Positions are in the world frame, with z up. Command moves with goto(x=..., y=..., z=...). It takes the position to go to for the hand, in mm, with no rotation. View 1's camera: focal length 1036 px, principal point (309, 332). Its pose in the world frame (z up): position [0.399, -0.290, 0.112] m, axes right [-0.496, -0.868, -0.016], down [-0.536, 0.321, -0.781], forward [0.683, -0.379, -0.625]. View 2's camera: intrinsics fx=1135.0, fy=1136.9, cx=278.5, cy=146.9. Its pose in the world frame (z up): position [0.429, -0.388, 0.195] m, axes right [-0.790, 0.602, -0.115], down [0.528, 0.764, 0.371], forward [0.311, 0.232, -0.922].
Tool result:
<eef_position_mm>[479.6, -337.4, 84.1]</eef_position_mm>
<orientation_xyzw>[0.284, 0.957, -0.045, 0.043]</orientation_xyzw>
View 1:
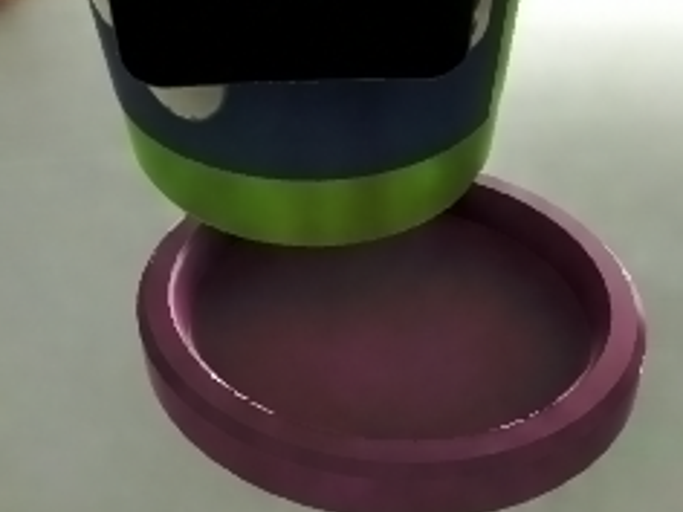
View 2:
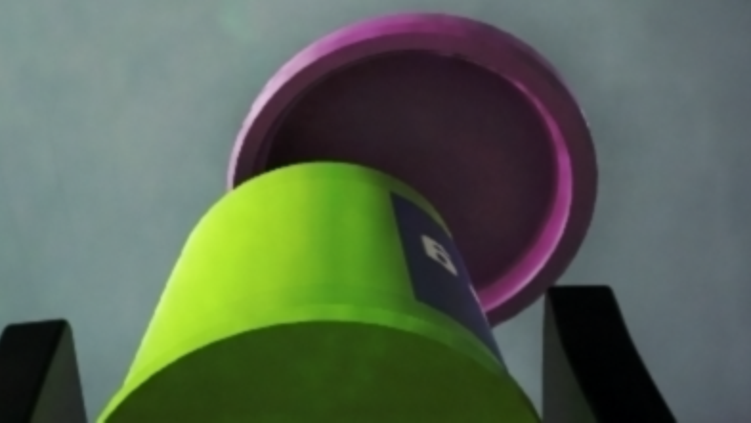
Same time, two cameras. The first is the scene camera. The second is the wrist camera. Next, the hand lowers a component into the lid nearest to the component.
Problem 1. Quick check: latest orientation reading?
[0.284, 0.957, -0.045, 0.043]
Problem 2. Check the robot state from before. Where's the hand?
[479.6, -337.4, 84.1]
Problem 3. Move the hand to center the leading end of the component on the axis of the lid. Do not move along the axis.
goto(x=465.1, y=-337.5, z=84.1)
